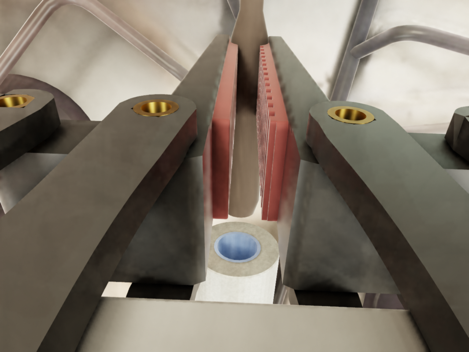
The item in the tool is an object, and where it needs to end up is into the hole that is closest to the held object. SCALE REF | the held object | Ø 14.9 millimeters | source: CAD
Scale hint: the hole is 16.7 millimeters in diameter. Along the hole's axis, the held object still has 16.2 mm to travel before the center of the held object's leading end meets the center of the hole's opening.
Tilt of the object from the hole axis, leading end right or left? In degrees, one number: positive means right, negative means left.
0
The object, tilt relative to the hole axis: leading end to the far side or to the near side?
Near side
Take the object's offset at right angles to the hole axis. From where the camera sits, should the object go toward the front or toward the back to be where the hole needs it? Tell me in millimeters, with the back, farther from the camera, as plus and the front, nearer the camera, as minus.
-2 mm
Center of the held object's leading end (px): (239,211)
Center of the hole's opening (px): (237,246)
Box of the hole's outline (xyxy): [217, 233, 257, 260]
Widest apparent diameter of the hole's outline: 40 px
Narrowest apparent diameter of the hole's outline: 26 px
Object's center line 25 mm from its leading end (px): (243,153)
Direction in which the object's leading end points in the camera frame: [-0.04, 0.90, 0.44]
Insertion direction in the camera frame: [-0.05, 0.88, 0.48]
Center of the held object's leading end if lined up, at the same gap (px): (239,214)
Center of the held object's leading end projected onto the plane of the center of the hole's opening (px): (237,243)
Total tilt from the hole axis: 2 degrees
